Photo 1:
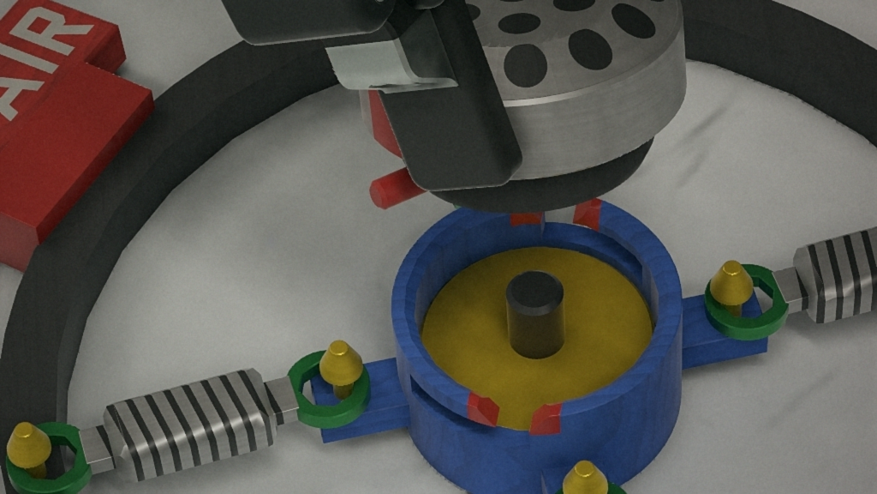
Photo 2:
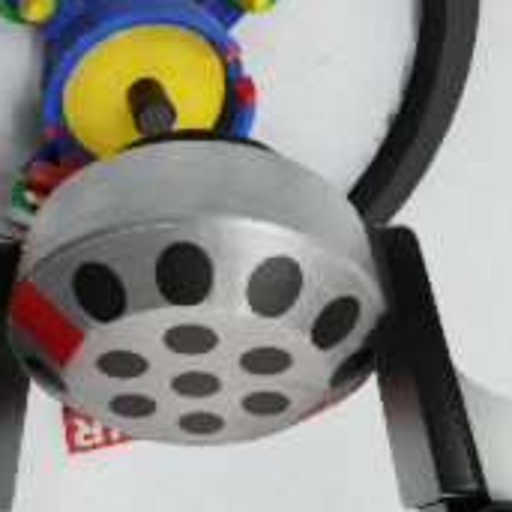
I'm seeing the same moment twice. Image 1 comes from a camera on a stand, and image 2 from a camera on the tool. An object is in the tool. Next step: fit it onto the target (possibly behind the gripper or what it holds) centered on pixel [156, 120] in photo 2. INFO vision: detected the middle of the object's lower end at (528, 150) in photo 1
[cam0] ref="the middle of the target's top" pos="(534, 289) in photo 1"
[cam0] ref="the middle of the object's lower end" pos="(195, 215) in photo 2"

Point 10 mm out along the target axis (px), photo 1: (533, 258)
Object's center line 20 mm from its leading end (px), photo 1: (520, 61)
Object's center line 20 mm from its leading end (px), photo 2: (196, 300)
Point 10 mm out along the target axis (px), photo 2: (163, 137)
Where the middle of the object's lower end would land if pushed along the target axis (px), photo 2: (155, 119)
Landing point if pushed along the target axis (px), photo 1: (535, 289)
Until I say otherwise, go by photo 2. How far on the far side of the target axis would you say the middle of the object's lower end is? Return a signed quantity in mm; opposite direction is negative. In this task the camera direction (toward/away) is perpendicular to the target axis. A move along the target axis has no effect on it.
0
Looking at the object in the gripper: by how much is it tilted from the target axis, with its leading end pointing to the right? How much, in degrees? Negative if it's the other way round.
17
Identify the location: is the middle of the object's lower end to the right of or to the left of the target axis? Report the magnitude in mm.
0 mm
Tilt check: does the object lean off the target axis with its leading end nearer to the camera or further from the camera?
Nearer
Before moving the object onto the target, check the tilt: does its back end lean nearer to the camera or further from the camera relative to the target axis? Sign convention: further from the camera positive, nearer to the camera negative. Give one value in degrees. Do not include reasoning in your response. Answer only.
6
